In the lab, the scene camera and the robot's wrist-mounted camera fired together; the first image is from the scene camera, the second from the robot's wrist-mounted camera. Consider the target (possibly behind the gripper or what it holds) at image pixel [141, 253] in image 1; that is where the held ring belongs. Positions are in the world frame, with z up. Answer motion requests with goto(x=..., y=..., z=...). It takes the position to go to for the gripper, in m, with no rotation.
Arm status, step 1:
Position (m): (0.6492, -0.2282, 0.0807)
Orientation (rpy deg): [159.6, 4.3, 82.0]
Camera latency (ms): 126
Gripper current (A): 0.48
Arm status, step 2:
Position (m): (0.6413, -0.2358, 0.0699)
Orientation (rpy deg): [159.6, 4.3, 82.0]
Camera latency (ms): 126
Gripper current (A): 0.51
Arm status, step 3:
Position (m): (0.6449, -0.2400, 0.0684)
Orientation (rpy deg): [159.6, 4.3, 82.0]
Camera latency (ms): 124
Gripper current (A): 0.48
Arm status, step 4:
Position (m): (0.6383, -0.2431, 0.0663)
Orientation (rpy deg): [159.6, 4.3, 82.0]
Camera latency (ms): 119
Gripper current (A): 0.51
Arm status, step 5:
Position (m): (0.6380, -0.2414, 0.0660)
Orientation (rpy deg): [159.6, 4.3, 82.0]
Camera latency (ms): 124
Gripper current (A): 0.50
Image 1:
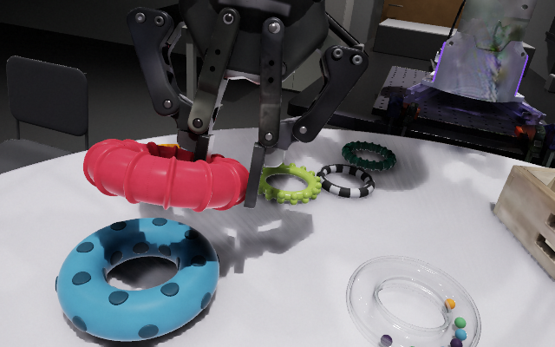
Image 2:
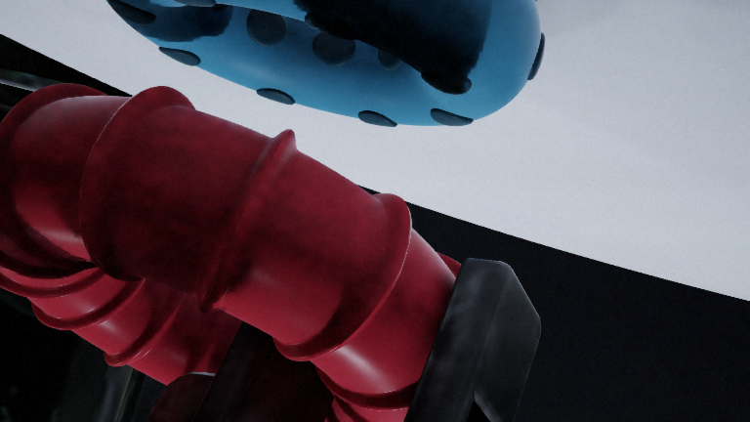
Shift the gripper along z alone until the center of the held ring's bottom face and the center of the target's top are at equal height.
goto(x=0.6380, y=-0.2414, z=0.0307)
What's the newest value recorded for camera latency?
124 ms
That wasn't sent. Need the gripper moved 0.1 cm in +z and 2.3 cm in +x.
goto(x=0.6610, y=-0.2414, z=0.0670)
